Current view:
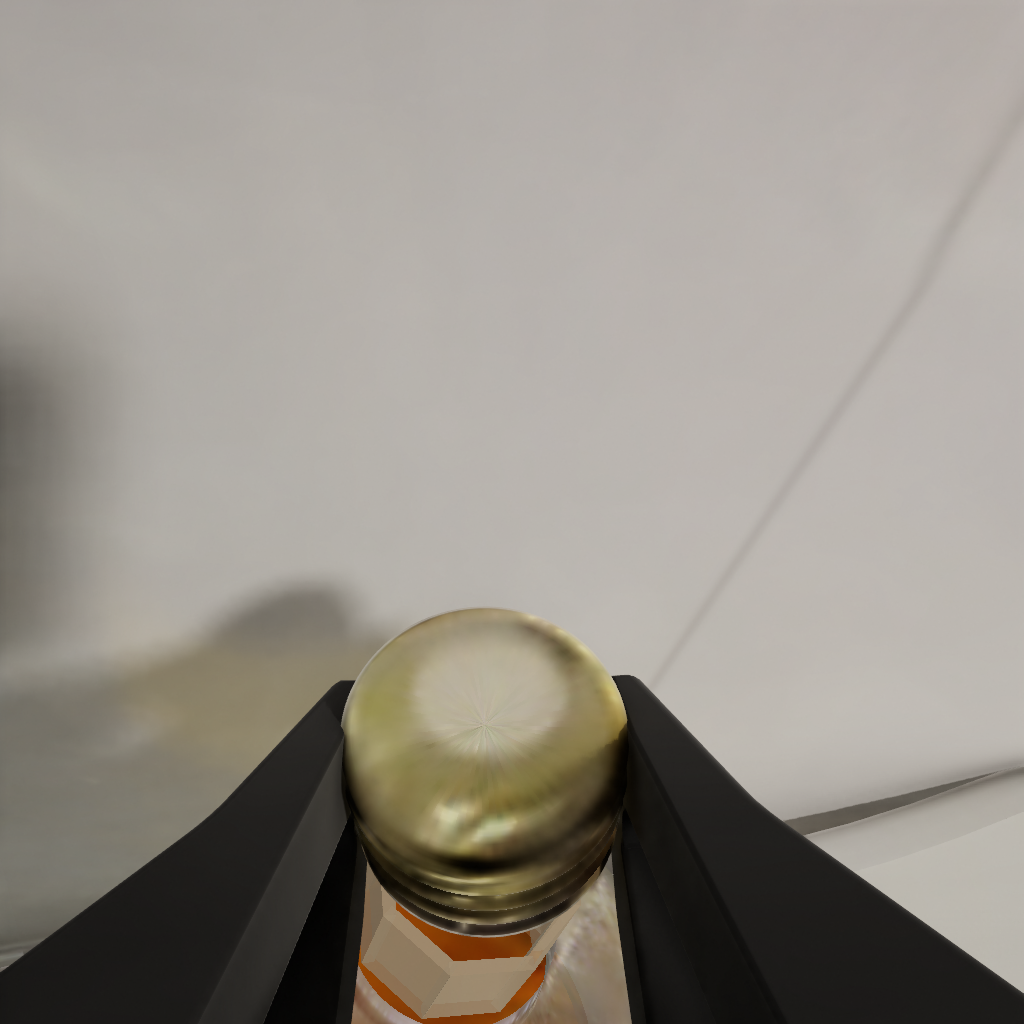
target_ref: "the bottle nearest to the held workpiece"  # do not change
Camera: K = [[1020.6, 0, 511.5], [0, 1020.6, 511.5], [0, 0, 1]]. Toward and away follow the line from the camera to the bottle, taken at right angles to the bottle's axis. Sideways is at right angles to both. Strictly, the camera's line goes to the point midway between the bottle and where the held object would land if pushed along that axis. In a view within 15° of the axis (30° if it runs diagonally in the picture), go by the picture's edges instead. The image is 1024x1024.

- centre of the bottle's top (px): x=480, y=869
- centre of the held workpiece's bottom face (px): x=488, y=800
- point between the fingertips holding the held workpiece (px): x=487, y=719
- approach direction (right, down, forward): [-0.26, 0.65, 0.71]
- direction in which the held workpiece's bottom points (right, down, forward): [-0.03, 0.59, 0.80]
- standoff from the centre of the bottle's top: 4.5 mm
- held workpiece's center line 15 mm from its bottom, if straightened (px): x=524, y=732
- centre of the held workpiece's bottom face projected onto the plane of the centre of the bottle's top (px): x=478, y=817
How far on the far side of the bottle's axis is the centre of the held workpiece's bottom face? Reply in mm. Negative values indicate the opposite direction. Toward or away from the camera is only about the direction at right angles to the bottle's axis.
5.1
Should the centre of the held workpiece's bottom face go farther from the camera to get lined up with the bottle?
no
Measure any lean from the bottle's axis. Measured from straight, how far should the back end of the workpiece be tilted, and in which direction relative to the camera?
11.4°, away from the camera
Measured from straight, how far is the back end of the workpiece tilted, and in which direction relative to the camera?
11.4°, toward the camera
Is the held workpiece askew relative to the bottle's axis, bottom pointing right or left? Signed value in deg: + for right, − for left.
9.2
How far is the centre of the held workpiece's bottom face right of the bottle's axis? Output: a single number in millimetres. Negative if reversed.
-2.9
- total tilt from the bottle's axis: 14.7°
